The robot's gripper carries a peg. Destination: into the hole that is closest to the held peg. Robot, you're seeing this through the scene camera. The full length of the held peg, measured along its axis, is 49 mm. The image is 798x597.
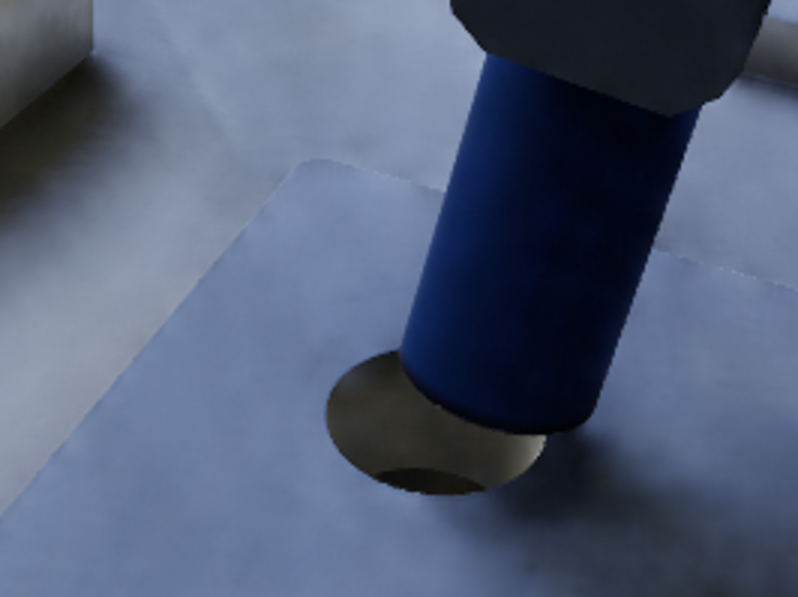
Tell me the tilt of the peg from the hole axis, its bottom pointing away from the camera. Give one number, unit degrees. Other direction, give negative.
-10.3
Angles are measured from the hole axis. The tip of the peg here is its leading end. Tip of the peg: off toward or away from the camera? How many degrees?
Toward, 10.3°
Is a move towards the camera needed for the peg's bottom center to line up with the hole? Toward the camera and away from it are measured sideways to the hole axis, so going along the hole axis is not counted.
no
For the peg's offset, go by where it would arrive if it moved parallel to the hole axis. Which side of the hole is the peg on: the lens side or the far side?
the lens side
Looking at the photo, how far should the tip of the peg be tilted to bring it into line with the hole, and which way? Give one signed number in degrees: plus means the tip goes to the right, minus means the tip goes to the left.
8.4°
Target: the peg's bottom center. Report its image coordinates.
(496, 380)
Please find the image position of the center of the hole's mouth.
(437, 416)
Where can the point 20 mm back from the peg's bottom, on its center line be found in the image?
(572, 148)
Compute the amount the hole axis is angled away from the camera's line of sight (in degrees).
48.8 deg
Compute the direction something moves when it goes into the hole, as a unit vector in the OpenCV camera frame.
[-0.16, 0.83, 0.54]
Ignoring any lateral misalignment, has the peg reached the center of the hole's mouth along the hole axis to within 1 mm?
no
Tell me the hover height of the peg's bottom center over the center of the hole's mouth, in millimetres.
5.5 mm
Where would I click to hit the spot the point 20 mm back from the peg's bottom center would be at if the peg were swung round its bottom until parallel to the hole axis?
(530, 161)
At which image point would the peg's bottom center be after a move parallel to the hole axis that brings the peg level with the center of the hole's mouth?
(488, 434)
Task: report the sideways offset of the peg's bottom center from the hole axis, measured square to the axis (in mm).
4.4 mm
